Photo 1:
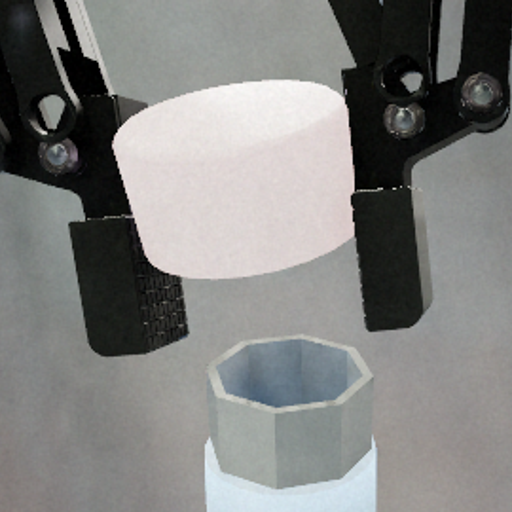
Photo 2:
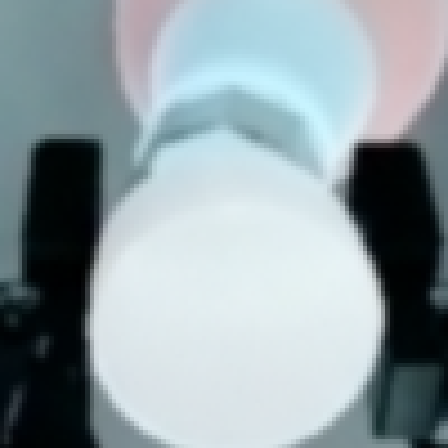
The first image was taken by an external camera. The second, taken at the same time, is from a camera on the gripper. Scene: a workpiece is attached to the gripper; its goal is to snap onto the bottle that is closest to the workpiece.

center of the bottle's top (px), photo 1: [289, 370]
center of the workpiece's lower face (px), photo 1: [256, 228]
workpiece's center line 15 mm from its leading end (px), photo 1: [231, 121]
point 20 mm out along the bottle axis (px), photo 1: [287, 243]
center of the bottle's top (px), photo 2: [218, 208]
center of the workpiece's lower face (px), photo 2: [228, 277]
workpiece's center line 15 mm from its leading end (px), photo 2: [236, 328]
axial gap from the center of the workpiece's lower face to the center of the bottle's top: 22.2 mm
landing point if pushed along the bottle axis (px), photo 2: [250, 204]
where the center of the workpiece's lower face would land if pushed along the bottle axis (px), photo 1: [262, 371]
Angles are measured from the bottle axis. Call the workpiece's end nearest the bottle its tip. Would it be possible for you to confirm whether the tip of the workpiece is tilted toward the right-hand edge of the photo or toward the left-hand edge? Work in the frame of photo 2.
It is tilted toward the left-hand edge.
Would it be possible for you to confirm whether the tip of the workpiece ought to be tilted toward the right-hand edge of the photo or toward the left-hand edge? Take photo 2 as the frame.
It ought to be tilted toward the right-hand edge.
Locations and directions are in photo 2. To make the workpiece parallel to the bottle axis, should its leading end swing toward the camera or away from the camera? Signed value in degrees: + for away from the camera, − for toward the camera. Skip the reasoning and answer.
-6
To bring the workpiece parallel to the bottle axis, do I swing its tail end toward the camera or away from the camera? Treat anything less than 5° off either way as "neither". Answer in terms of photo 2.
away
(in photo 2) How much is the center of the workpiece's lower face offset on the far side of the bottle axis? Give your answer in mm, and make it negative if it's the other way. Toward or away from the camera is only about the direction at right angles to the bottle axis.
-1.8
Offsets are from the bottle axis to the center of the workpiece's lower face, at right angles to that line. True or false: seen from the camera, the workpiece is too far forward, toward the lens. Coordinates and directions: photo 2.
True
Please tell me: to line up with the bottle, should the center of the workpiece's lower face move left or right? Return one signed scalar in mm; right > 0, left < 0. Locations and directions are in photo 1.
4.0
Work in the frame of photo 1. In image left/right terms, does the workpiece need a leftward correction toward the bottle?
No
